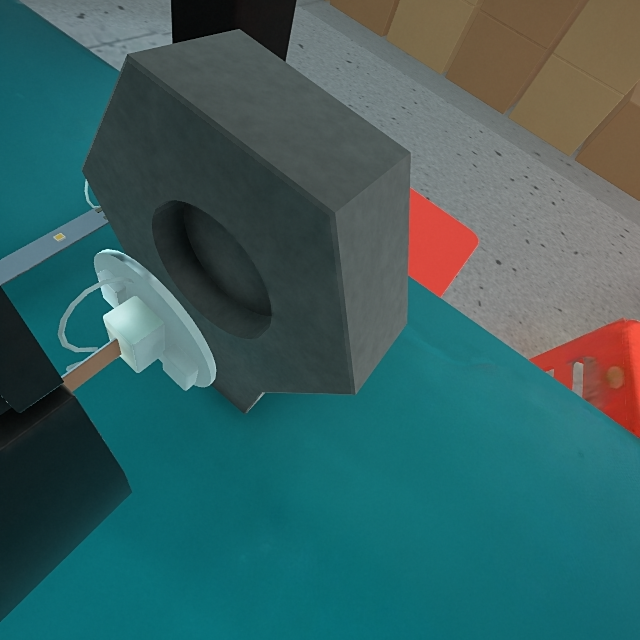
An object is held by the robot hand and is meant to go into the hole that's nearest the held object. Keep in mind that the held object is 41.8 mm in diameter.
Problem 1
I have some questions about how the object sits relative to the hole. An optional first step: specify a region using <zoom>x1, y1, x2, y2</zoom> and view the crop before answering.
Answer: <zoom>40, 120, 370, 450</zoom>
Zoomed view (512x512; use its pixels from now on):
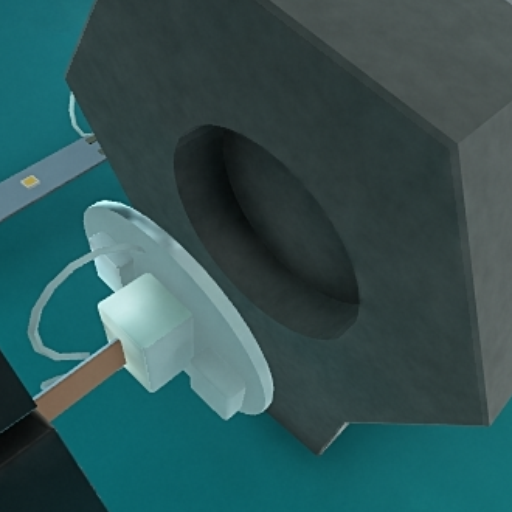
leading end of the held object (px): (185, 311)
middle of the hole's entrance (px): (263, 243)
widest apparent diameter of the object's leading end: 263 px
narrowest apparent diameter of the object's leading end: 73 px
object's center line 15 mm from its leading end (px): (103, 369)
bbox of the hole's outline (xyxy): [174, 124, 358, 339]
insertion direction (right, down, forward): [0.56, -0.59, 0.58]
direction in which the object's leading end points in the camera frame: [0.60, -0.59, 0.54]
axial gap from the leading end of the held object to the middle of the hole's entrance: 17.0 mm
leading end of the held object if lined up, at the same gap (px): (185, 298)
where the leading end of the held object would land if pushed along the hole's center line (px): (259, 256)

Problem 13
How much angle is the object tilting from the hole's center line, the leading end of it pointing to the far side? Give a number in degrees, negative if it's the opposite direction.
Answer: -3

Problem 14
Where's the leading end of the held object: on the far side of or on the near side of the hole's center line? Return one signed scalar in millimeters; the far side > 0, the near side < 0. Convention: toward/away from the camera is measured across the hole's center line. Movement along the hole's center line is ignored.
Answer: 4.2

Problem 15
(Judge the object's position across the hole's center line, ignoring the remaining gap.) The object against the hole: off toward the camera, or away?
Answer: away
